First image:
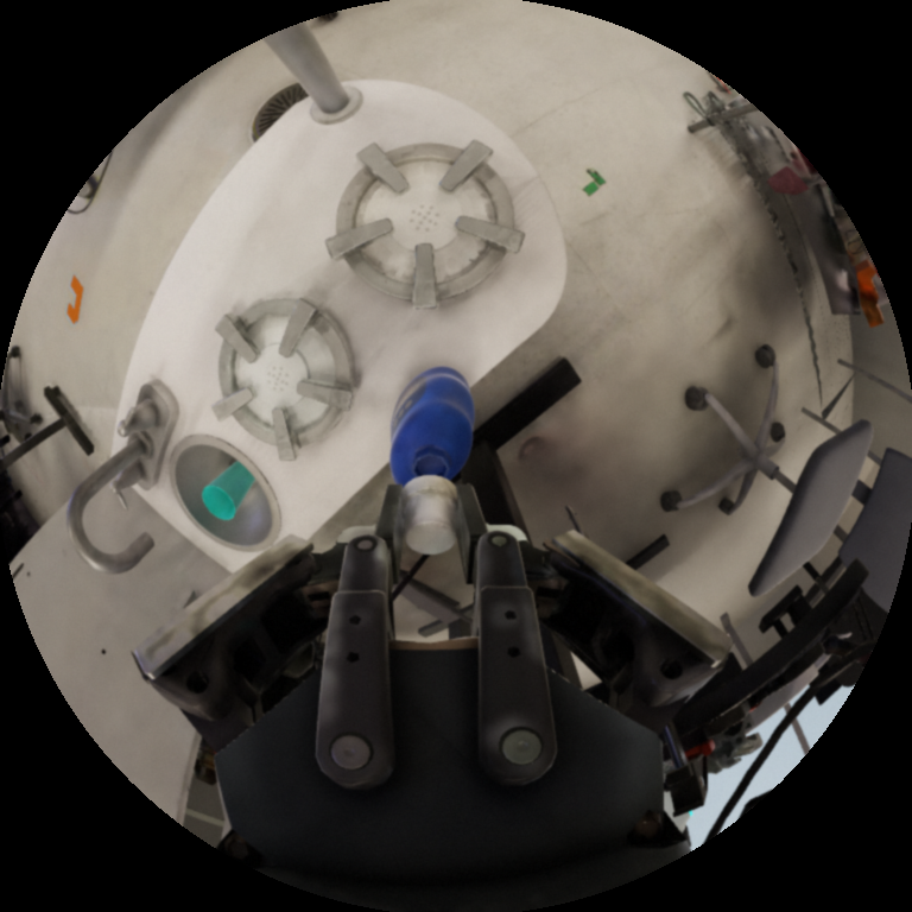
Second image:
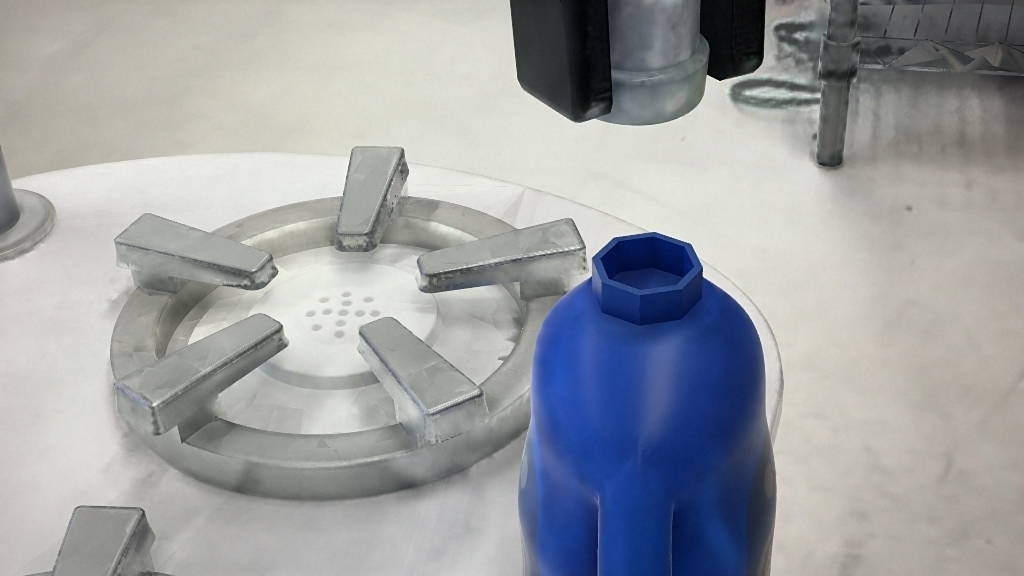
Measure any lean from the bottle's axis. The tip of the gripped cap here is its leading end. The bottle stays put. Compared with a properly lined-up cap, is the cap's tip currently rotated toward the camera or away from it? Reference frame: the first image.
The tip is rotated 6.9° toward the camera.
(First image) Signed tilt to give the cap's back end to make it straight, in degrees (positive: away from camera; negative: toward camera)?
-6.9°
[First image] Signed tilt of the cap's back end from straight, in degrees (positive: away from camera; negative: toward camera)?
+6.9°
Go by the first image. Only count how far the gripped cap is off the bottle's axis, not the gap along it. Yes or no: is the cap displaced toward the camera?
Yes
